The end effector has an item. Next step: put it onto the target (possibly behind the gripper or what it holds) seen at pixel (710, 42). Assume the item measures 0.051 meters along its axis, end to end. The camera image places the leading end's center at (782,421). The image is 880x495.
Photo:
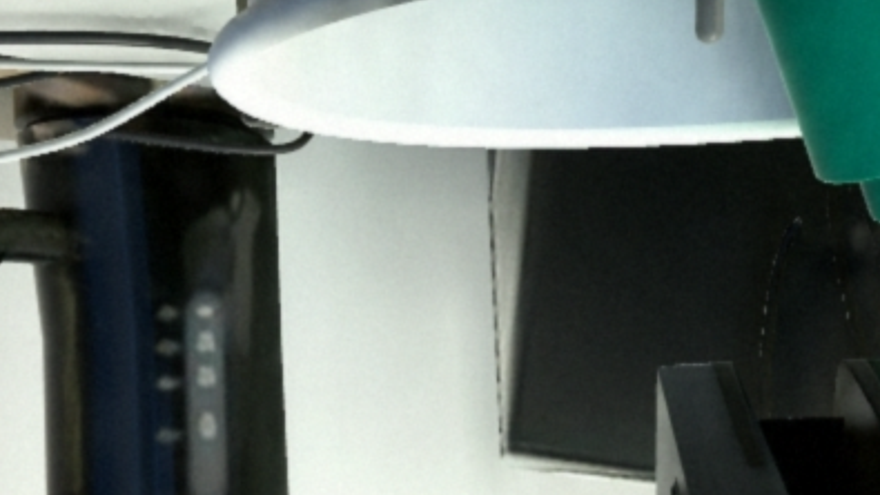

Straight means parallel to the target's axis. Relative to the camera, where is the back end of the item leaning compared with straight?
Toward the camera
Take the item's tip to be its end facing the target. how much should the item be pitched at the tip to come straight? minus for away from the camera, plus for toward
+3°
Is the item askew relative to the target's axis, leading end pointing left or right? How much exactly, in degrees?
0 deg
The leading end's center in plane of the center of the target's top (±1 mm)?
No
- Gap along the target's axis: 34.9 mm
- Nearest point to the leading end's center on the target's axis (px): (728,423)
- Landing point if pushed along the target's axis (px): (764,37)
